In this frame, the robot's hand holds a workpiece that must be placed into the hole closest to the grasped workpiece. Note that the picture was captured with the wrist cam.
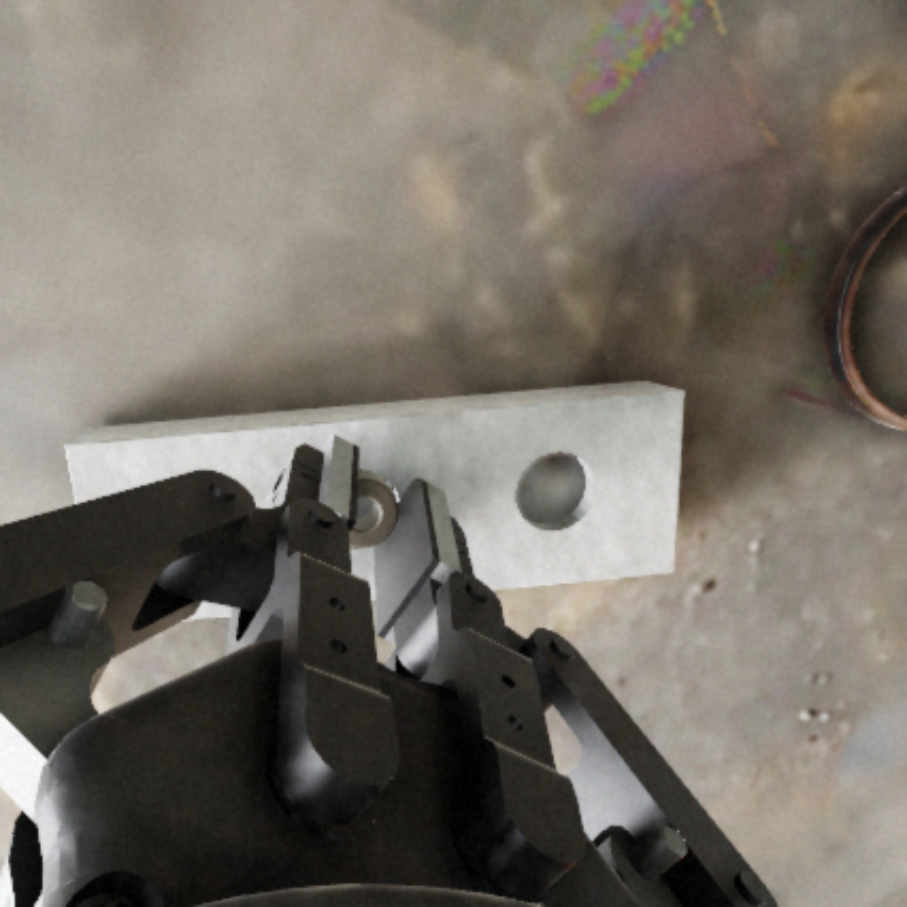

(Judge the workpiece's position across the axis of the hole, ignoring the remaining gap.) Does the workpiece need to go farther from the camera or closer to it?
Farther from the camera, by 2.9 mm.
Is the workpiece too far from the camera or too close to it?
Too close to the camera, by 2.9 mm.
